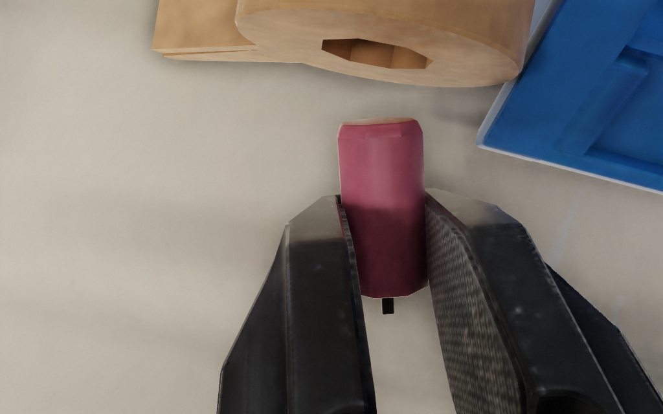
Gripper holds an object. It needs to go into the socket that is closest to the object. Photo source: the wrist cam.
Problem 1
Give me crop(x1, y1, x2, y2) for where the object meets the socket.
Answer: crop(190, 0, 600, 410)
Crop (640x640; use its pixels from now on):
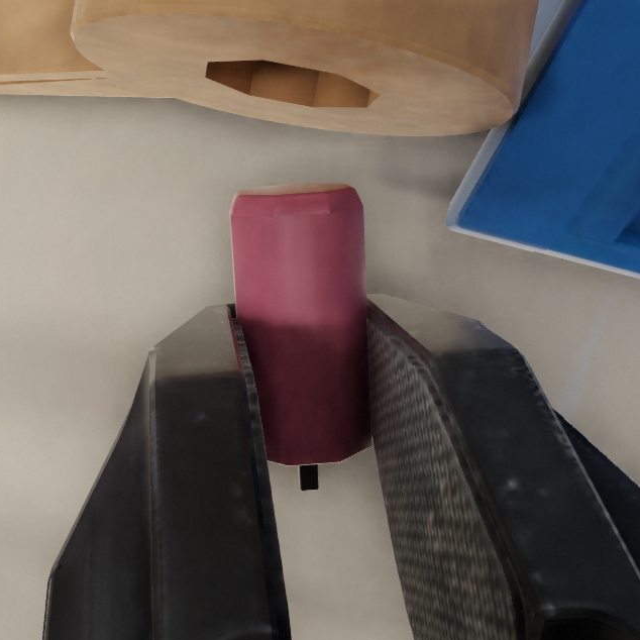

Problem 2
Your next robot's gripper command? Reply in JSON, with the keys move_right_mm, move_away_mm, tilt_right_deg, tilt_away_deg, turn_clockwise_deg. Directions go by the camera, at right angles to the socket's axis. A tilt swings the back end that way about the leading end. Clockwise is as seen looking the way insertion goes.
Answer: {"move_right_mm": -2.1, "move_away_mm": -6.9, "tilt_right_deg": -13, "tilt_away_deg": -11, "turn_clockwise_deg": 0}
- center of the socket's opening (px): (290, 85)
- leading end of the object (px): (293, 188)
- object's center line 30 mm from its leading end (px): (308, 470)
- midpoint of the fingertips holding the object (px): (295, 318)
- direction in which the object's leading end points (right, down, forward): [-0.07, -0.97, -0.21]
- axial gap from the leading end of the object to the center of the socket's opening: 8.5 mm
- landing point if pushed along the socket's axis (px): (308, 103)
